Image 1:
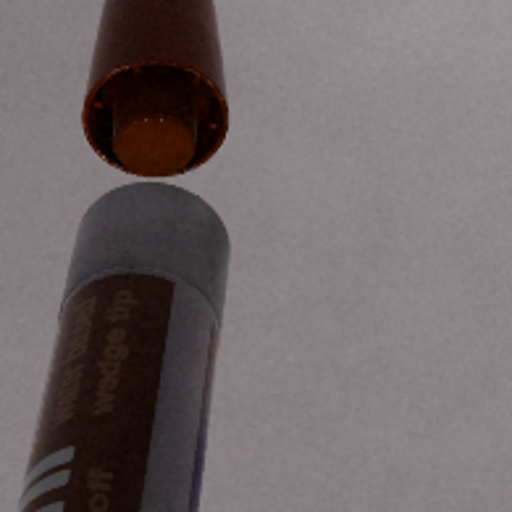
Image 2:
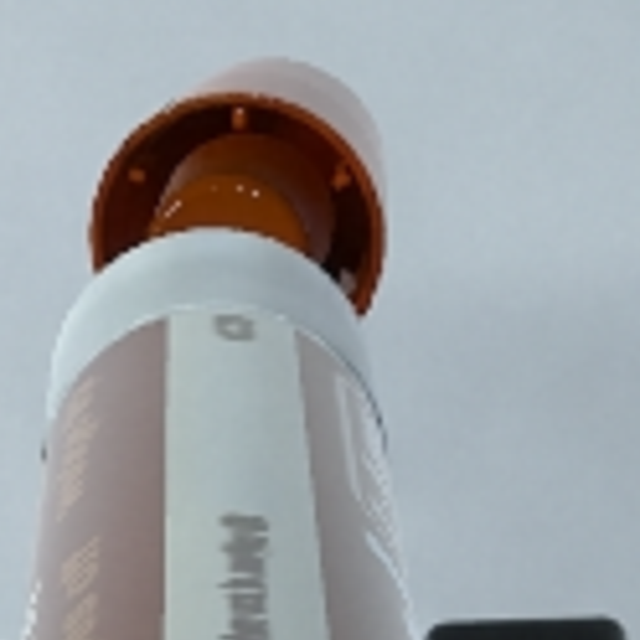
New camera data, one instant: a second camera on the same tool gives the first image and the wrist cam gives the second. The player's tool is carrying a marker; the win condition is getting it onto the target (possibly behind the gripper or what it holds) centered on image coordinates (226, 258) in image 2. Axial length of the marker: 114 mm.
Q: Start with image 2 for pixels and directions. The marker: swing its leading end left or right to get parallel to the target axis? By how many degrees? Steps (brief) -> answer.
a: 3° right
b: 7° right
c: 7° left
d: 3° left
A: Leading end at (211, 384)
30 mm back along its center line: (216, 554)
If it were straight, that would be at (136, 540)
The difference has a component of 79.4 px right
At about 21.1 px/mm, that's 79.4 / 21.1 = 3.8 mm
Its rear end leans asin(3.8 / 30) = 7° that way, so its leading end points left
=> b

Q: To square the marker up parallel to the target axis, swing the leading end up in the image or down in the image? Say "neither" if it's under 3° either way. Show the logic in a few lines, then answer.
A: Leading end at (211, 384)
30 mm back along its center line: (216, 554)
If it were straight, that would be at (136, 540)
The difference has a component of 12.8 px down in the image
At about 20.38 px/mm, that's 12.8 / 20.38 = 0.6 mm
Its rear end leans asin(0.6 / 30) = 1° that way, so its leading end points up in the image
=> neither

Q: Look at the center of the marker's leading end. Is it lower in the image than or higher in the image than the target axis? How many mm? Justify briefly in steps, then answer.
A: Leading end at (211, 384), target at (226, 258)
Gap along the axis ≈ 21.6 mm
Pushed straight on, it lands at (254, 296)
Its miss has a component of 37.2 px down in the image
Scale that way ≈ 16.45 px/mm
Offset = 37.2 / 16.45 = 2.3 mm
=> lower, 2.3 mm
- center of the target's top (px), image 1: (154, 147)
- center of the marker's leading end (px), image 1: (153, 245)
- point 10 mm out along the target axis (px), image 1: (153, 199)
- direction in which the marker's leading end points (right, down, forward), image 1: [0.15, -0.60, 0.79]
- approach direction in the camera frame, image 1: [0.07, -0.68, 0.73]
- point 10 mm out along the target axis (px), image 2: (206, 296)
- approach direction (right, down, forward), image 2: [0.14, -0.32, 0.94]
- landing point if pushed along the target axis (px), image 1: (156, 128)
